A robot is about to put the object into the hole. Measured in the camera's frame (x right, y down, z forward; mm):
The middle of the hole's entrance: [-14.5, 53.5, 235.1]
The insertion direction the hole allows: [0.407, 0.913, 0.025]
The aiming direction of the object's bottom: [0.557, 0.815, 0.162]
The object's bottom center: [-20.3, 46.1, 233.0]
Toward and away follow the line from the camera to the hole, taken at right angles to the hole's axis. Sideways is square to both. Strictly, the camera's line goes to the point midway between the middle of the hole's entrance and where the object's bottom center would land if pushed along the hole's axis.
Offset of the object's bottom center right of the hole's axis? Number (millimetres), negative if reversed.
-2.6

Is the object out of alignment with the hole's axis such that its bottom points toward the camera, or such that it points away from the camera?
Away

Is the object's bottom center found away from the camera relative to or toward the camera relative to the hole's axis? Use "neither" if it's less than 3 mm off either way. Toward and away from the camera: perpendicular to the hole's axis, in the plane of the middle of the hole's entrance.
neither

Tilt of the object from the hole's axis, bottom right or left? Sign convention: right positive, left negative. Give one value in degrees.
11
